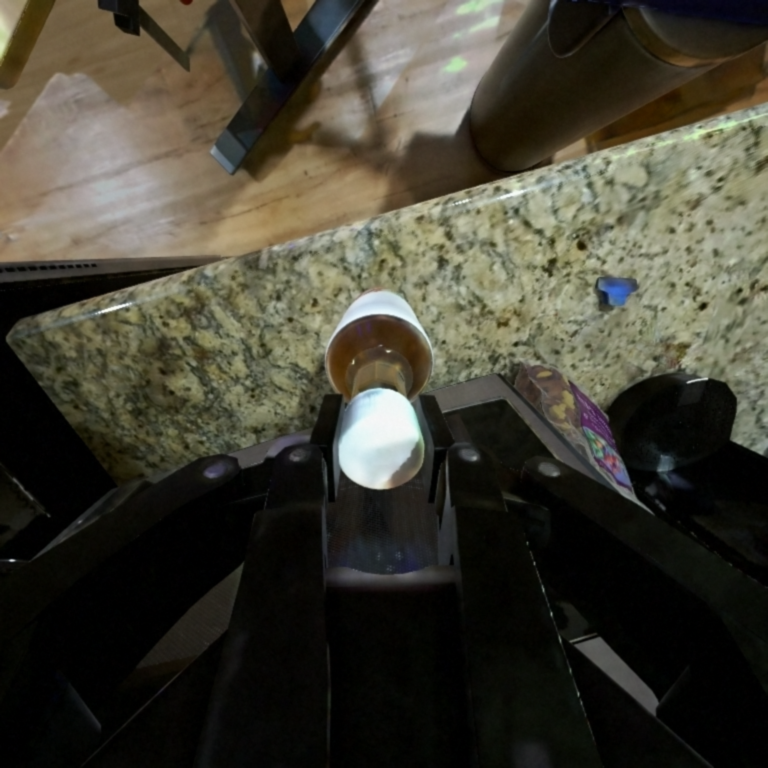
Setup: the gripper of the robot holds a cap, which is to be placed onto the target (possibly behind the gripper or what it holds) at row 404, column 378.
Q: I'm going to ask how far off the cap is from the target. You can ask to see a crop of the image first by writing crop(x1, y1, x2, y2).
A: crop(320, 330, 480, 490)
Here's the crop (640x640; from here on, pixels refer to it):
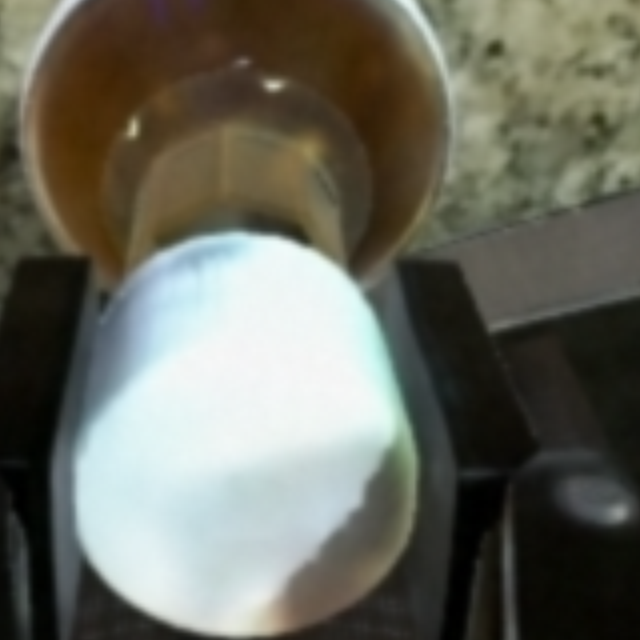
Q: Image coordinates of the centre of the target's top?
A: (234, 296)
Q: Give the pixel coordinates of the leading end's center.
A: (238, 368)
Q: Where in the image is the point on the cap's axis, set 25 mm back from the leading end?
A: (243, 519)
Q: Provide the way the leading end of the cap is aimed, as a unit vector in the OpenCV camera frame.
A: [-0.03, -0.39, 0.92]
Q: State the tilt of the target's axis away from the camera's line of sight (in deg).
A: 27°
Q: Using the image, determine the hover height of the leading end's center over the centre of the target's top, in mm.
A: 9.8 mm
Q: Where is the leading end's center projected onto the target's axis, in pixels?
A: (234, 340)
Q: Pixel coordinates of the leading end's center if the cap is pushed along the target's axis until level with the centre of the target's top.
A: (237, 322)
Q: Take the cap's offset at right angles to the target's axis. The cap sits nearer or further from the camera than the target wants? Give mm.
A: Further, 3.3 mm.
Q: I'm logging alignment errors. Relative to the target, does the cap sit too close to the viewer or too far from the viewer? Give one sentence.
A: It sits too far from the viewer.
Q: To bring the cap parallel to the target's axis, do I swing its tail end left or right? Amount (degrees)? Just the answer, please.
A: Left, 1°
